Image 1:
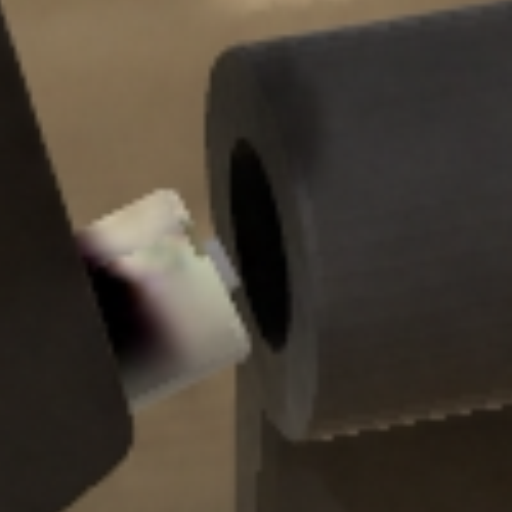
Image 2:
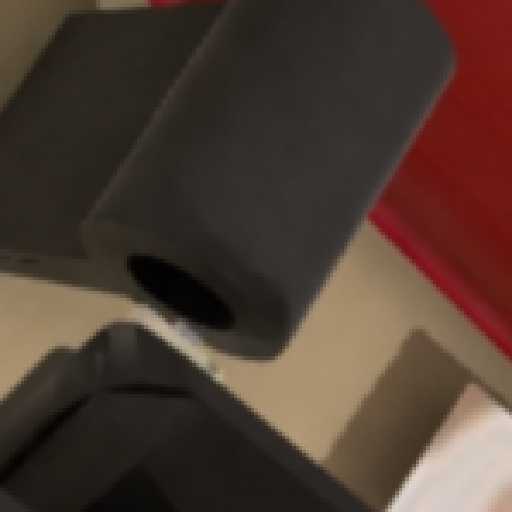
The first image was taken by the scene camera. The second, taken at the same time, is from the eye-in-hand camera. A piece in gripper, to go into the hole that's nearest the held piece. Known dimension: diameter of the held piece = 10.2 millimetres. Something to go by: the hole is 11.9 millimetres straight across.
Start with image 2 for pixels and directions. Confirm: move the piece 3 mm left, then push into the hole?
Not yet. Tilt the piece's back end 7 degrees right and 18 degrees toward the camera, pivoting on its leading end. Then make that move, and push it straight in.
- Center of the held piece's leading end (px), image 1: (228, 260)
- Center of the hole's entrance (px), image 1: (259, 245)
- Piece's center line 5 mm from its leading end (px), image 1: (146, 301)
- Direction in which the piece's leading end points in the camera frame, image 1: [0.90, -0.44, 0.01]
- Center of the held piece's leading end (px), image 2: (190, 329)
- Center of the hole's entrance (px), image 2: (180, 293)
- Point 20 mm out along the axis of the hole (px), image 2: (67, 471)
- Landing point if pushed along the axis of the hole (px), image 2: (204, 308)
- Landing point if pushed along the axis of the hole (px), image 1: (271, 253)
